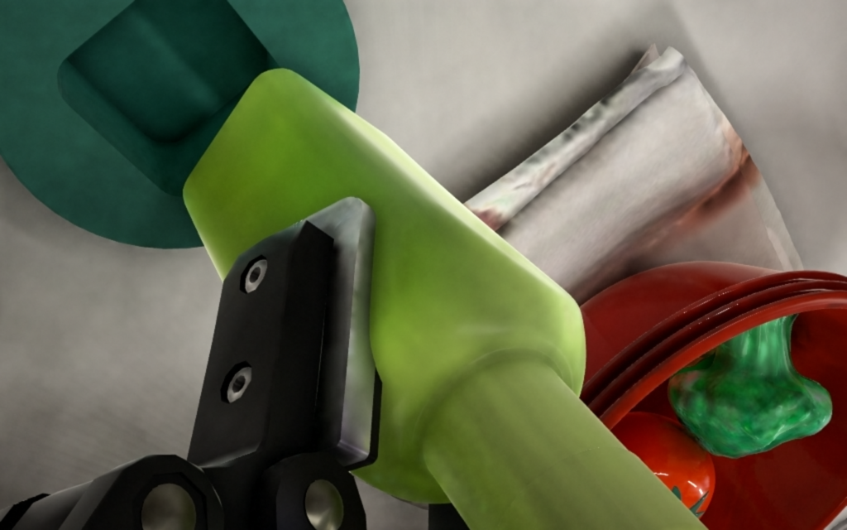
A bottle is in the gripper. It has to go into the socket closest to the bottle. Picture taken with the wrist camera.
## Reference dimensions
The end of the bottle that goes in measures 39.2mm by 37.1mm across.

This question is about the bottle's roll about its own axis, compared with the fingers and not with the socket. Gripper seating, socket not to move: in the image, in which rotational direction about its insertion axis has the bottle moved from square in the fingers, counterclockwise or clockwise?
Counterclockwise
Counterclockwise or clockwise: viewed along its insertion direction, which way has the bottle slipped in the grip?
It has slipped counterclockwise in the grip.
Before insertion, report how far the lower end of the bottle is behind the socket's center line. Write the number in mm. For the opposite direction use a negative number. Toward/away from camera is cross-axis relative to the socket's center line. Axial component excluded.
21.8
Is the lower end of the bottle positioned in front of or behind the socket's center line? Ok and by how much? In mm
behind, 21.8 mm
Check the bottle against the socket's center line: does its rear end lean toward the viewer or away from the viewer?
toward
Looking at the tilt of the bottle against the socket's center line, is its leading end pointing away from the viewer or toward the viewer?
away
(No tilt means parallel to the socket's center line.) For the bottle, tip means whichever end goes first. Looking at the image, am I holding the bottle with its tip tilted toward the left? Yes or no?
Yes
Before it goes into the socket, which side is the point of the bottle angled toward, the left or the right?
It's angled toward the left.
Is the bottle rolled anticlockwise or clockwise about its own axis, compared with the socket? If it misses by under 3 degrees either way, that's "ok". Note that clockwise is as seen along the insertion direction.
anticlockwise
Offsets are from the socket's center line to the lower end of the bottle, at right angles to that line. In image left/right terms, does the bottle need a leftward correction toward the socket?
Yes
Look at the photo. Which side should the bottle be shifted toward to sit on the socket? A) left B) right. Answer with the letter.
A
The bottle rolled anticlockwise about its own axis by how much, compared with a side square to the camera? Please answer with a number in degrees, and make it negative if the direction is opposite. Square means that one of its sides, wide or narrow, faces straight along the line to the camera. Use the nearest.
20
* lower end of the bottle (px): [294, 174]
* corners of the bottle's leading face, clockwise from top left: [268, 53], [407, 148], [315, 276], [168, 202]
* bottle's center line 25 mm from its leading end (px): [331, 223]
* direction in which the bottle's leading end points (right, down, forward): [-0.41, -0.47, 0.78]
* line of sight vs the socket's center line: 22 degrees
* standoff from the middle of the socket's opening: 12.1 mm
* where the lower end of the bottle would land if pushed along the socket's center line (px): [280, 150]
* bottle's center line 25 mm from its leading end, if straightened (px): [326, 231]
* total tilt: 4 degrees
